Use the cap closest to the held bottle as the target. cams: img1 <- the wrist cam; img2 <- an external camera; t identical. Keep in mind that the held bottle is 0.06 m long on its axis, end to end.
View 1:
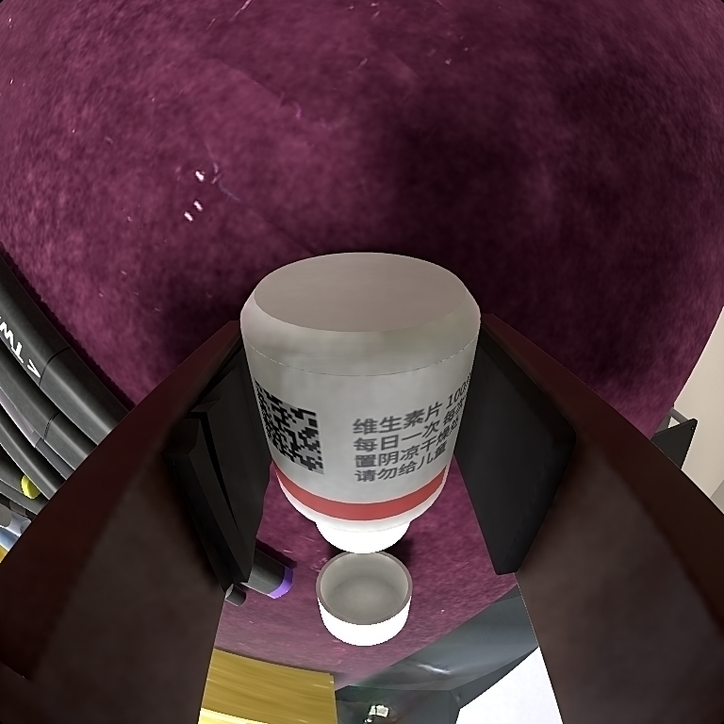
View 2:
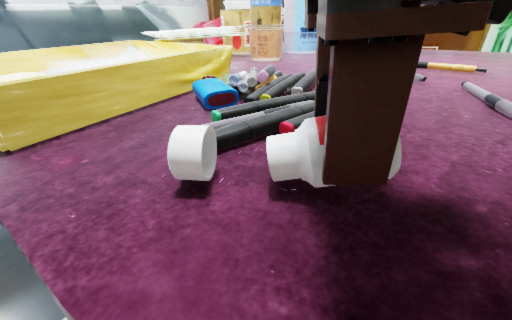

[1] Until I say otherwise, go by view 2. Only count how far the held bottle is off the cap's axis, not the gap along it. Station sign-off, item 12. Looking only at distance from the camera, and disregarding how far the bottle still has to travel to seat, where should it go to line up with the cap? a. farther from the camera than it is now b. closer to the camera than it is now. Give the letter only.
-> b

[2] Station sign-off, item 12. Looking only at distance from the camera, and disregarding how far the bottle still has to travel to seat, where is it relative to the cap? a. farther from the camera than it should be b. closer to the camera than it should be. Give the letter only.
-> a

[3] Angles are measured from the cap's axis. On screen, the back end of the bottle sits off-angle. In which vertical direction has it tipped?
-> Up

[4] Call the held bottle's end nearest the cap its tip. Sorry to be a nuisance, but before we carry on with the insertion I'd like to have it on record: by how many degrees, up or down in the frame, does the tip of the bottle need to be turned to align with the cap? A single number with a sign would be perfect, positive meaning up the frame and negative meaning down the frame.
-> +11°

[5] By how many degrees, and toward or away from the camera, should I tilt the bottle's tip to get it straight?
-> 6 degrees, toward the camera.

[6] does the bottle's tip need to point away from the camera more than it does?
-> no

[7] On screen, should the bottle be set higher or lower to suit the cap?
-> higher

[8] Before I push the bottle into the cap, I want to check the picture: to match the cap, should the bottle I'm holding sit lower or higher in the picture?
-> higher
